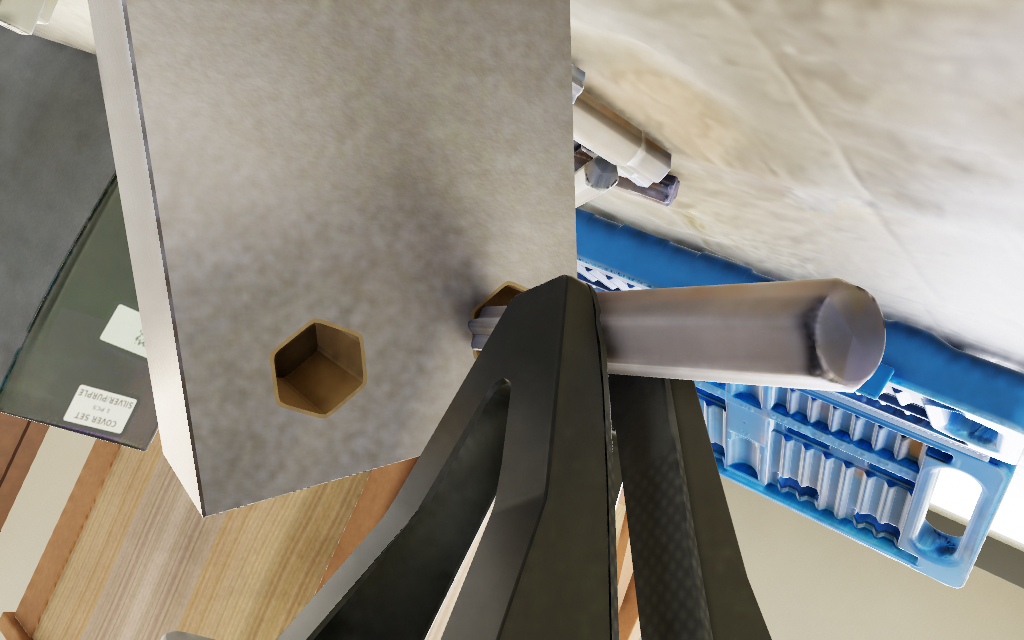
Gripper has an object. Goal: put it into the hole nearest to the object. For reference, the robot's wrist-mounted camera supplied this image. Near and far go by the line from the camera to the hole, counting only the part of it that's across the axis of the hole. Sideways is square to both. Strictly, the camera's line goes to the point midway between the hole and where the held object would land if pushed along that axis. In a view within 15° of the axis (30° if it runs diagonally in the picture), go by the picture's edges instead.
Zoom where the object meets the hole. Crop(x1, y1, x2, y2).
crop(380, 210, 590, 420)
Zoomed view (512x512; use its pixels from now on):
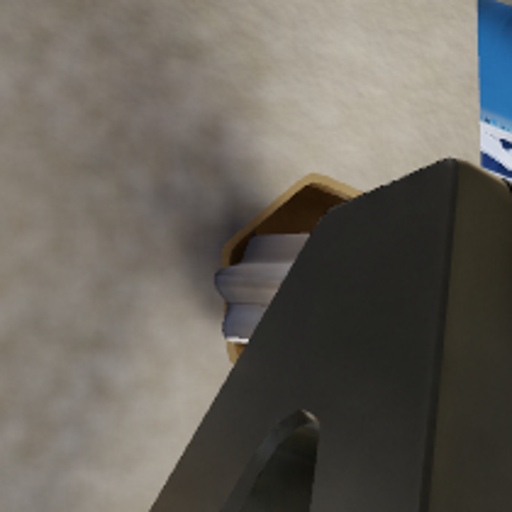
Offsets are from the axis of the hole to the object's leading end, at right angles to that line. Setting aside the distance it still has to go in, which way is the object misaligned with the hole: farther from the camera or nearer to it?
Nearer
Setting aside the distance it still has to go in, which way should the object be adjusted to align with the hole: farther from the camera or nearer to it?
Farther
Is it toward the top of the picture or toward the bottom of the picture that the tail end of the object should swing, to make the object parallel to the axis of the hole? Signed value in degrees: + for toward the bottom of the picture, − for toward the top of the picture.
11
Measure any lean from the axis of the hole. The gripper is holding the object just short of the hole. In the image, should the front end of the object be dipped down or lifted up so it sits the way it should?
up
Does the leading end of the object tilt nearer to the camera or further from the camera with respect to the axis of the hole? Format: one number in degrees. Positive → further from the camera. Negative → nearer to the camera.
8
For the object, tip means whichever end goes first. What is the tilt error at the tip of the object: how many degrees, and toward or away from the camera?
8° away from the camera
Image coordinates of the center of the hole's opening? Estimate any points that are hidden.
(316, 285)
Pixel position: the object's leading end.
(262, 296)
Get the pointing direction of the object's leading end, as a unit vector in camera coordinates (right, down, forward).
[-0.48, 0.01, 0.88]
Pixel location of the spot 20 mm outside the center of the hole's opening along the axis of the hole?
(486, 359)
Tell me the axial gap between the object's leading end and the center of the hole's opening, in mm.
1 mm
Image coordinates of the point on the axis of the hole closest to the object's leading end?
(324, 288)
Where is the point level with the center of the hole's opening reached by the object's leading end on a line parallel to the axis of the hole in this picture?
(255, 293)
